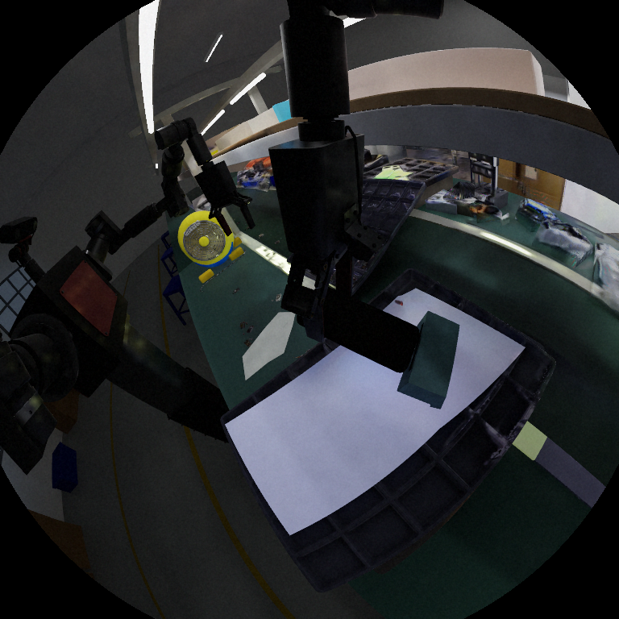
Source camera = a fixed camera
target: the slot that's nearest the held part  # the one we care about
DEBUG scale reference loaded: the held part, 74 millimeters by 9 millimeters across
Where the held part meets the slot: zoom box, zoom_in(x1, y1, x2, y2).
zoom_in(310, 250, 490, 430)
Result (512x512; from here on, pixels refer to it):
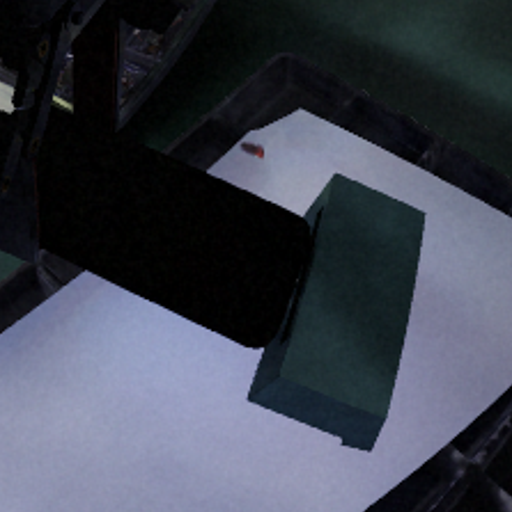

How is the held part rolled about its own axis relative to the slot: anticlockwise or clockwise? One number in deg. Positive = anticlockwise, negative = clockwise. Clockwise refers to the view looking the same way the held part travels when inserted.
7

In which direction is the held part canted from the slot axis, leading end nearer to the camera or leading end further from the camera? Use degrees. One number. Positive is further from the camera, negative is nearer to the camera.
-4

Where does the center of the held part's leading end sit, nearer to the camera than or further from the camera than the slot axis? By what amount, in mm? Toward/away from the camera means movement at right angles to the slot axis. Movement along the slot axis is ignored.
Hard to tell from this view: somewhere between 24.0 mm nearer and 3.0 mm nearer. A closer look or another angle would help.

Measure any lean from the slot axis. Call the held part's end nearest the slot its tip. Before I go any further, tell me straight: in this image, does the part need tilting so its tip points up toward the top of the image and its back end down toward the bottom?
Yes

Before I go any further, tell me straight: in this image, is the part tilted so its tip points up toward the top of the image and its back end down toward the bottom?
No

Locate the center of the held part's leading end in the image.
(294, 285)

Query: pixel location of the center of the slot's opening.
(303, 272)

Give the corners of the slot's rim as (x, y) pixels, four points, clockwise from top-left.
(324, 204), (286, 339), (279, 346), (316, 213)

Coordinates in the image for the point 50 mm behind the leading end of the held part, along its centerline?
(196, 239)

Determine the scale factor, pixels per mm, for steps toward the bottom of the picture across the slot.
2.2

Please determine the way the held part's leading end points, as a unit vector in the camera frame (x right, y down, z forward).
[0.86, 0.40, -0.32]

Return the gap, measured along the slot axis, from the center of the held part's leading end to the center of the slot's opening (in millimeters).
4.2 mm

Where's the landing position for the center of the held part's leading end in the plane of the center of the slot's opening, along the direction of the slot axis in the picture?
(302, 289)

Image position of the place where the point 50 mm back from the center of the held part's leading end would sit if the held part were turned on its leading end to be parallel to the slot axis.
(194, 243)
